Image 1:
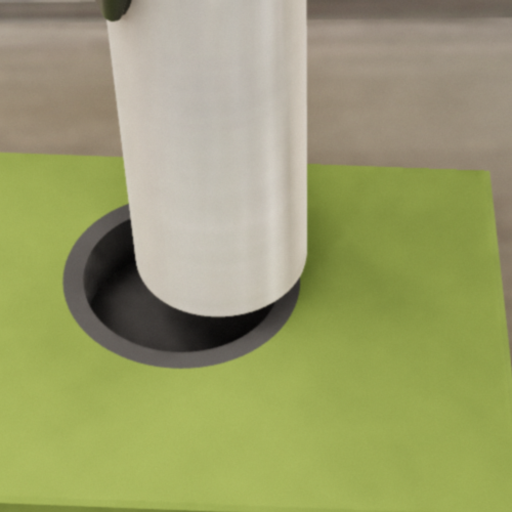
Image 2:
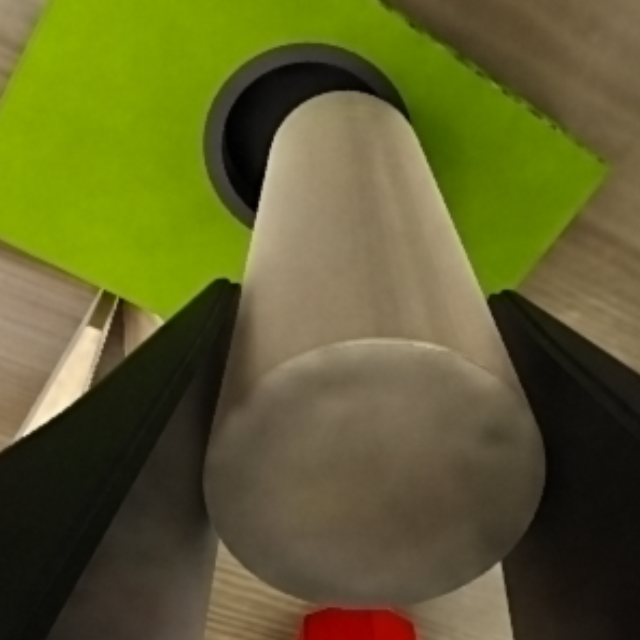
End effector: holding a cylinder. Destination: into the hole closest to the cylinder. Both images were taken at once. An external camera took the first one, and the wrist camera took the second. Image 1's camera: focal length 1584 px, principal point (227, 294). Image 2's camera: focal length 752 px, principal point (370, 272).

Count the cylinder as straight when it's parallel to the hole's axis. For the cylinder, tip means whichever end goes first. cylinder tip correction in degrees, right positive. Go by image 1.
-3

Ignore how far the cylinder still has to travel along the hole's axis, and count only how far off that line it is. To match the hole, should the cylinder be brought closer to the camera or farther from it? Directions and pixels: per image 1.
Closer

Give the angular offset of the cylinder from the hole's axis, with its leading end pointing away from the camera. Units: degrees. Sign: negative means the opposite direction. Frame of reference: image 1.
1

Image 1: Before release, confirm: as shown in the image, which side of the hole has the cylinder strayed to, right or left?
Right
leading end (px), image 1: (221, 252)
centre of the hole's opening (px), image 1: (181, 277)
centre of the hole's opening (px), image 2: (309, 150)
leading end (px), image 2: (345, 167)
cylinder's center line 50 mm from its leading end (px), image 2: (357, 284)
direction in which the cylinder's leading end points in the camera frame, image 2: [-0.06, -0.43, 0.90]
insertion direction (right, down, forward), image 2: [-0.12, -0.45, 0.89]
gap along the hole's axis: 4.4 mm
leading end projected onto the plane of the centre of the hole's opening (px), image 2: (343, 159)
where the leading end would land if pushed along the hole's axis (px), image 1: (220, 270)
